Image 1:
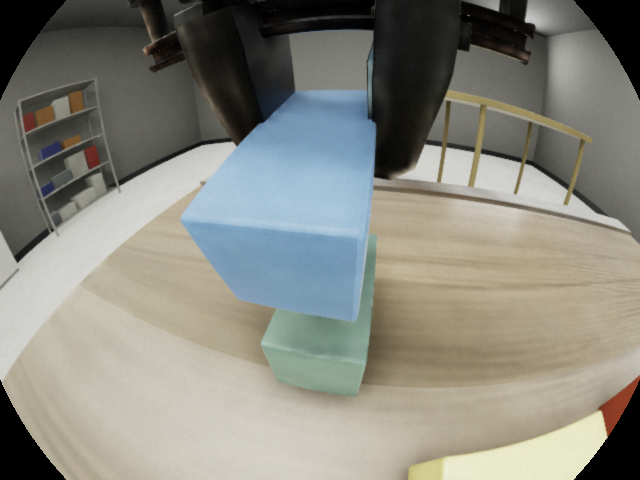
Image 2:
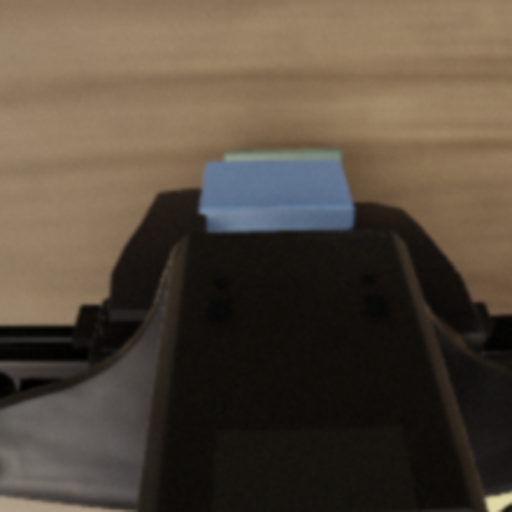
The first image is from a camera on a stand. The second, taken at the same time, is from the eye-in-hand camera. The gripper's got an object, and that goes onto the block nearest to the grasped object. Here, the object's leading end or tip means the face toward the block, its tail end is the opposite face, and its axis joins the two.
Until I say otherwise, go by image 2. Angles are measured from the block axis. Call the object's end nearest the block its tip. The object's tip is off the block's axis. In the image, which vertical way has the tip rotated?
Up

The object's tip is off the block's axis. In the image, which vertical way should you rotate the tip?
Down

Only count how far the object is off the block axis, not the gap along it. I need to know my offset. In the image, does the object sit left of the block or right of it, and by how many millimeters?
Left of it, 3.2 mm

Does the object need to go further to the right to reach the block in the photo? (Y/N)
Y

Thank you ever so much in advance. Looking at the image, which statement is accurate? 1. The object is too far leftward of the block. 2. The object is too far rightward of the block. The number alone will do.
1
